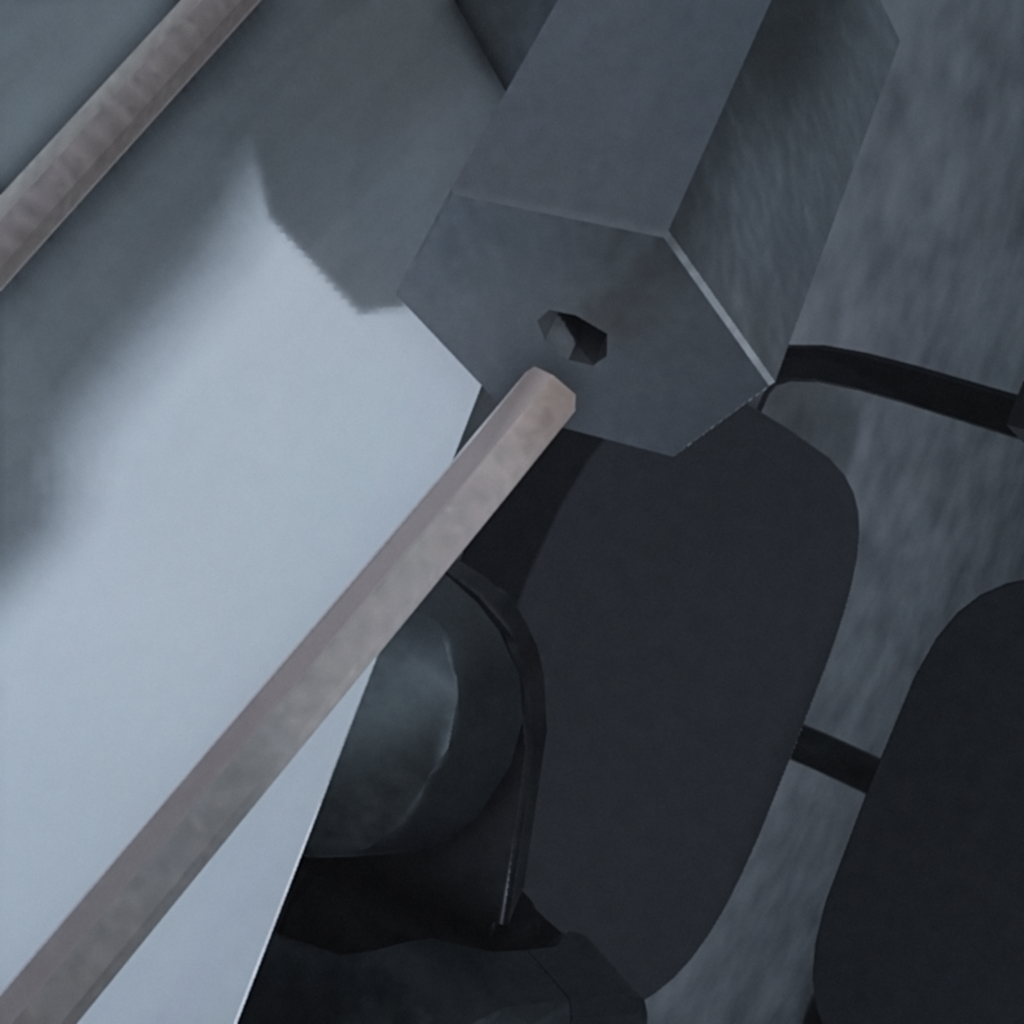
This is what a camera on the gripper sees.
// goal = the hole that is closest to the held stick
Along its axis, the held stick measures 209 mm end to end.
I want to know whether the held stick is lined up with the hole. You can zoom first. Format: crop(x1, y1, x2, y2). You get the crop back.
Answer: crop(370, 250, 690, 570)
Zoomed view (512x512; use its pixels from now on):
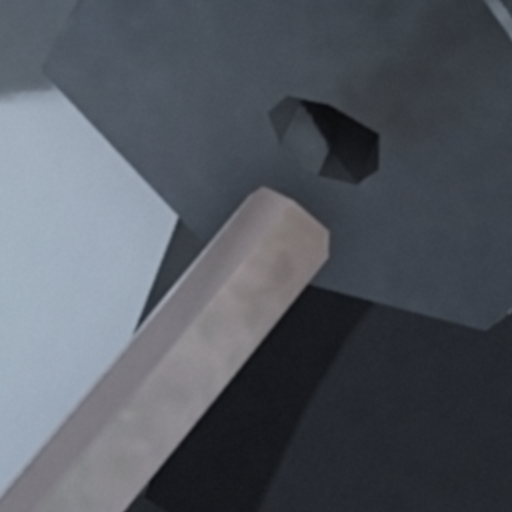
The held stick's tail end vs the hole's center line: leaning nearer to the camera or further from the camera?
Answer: Further
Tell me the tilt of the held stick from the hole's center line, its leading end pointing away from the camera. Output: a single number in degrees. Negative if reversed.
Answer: -3
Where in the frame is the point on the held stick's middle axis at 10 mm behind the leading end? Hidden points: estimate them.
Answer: (201, 332)
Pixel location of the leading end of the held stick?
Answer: (290, 225)
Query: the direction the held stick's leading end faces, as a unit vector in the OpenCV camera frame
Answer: [0.58, -0.73, 0.36]
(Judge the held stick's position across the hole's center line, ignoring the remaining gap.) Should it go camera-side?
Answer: Yes.
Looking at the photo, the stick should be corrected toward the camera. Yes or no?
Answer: Yes
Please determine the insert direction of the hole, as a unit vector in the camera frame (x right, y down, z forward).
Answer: [0.38, -0.83, 0.42]
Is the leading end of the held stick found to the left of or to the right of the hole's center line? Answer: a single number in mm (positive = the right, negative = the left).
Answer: 0.2
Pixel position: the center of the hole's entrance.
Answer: (325, 141)
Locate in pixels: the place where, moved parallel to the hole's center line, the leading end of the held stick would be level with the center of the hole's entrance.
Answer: (325, 148)
